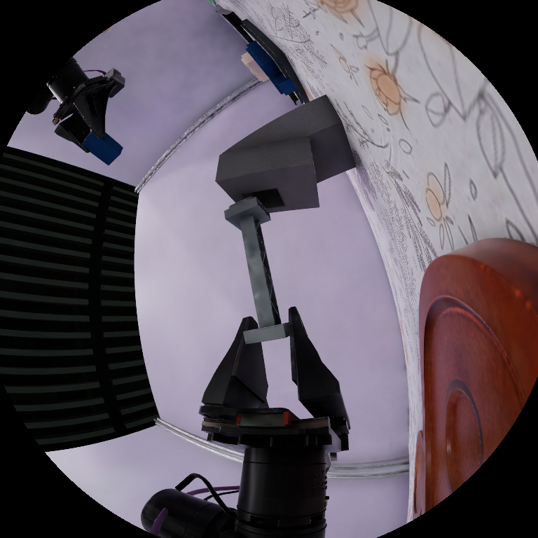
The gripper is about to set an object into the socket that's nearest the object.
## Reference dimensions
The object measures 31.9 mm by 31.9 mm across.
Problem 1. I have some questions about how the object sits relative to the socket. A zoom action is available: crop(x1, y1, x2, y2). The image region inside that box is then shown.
crop(160, 120, 350, 310)
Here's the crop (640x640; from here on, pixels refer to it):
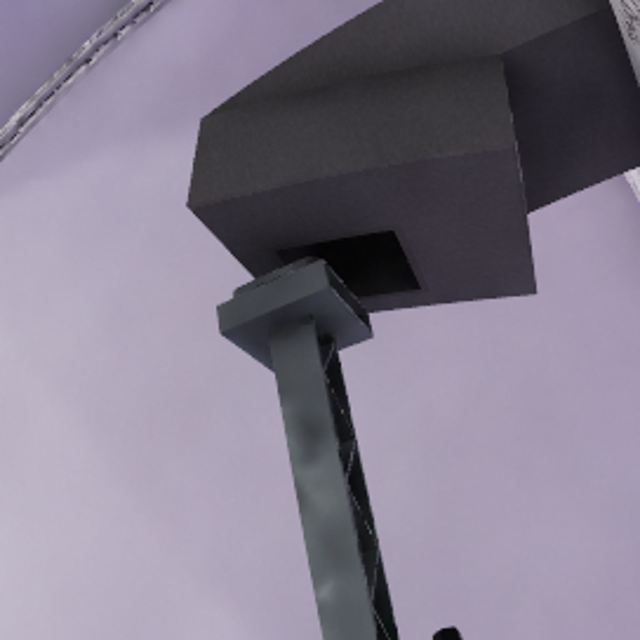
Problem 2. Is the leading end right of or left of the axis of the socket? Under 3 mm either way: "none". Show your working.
Leading end at [292, 293], socket at [351, 270]
Gap along the axis ≈ 9.1 mm
Pushed straight in, it lands at [293, 266]
Its miss has a component of 57.8 px left
Scale that way ≈ 3.49 px/mm
Offset = 57.8 / 3.49 = 16.6 mm
Final answer: Left
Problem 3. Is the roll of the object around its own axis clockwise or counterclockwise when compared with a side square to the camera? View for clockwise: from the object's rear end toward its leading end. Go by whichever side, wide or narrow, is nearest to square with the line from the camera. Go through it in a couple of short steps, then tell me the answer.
Across its leading end, its midline runs from [251, 311] to [335, 276]
Square to the camera, that would run from [245, 303] to [339, 285]
So it's rolled about 21° counterclockwise
Final answer: Counterclockwise
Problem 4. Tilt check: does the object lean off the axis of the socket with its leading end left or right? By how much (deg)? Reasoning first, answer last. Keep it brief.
Leading end at [292, 293]
50 mm back along its center line: [323, 457]
If it were straight, that would be at [286, 466]
The difference has a component of 37.5 px right
At about 3.93 px/mm, that's 37.5 / 3.93 = 9.5 mm
Its rear end leans asin(9.5 / 50) = 11° that way, so its leading end points left
Final answer: Left, 11 degrees
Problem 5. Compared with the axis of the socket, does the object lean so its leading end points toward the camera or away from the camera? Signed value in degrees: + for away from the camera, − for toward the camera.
+6
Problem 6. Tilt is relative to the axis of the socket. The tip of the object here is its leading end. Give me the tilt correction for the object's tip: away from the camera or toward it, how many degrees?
Toward the camera, 6°
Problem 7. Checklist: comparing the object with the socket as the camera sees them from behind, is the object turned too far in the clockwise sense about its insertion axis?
No
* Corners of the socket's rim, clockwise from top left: [274, 251], [393, 230], [421, 289], [317, 303]
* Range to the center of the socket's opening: 19.7 cm
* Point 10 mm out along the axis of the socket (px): [351, 300]
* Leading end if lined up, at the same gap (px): [351, 297]
